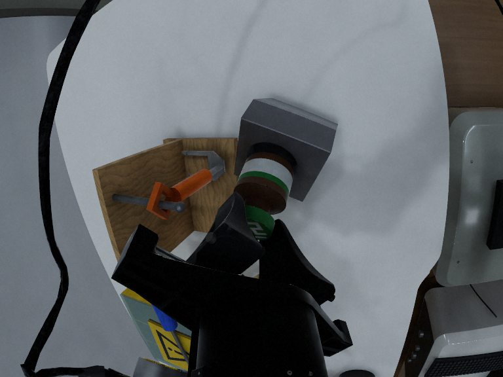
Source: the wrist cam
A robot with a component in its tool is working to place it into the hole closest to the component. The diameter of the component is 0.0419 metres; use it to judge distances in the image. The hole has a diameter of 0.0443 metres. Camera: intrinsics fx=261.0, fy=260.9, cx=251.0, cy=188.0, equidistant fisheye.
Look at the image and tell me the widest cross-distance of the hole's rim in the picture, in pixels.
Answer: 53 px
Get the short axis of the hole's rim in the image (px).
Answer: 34 px
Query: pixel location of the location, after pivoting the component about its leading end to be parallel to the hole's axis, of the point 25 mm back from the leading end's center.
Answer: (259, 192)
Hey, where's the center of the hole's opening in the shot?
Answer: (271, 162)
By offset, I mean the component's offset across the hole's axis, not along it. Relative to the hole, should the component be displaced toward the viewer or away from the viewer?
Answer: Toward the viewer
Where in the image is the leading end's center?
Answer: (269, 168)
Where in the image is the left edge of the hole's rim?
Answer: (247, 151)
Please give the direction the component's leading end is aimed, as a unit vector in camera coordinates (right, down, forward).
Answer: [0.29, -0.79, 0.55]
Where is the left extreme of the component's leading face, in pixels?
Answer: (246, 160)
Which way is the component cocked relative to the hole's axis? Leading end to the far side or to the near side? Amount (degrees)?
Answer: far side, 0.9°
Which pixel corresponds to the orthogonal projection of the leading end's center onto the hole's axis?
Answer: (270, 165)
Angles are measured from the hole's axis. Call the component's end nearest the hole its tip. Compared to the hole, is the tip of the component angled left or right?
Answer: Left.
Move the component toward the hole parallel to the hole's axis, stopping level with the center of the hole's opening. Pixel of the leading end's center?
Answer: (271, 165)
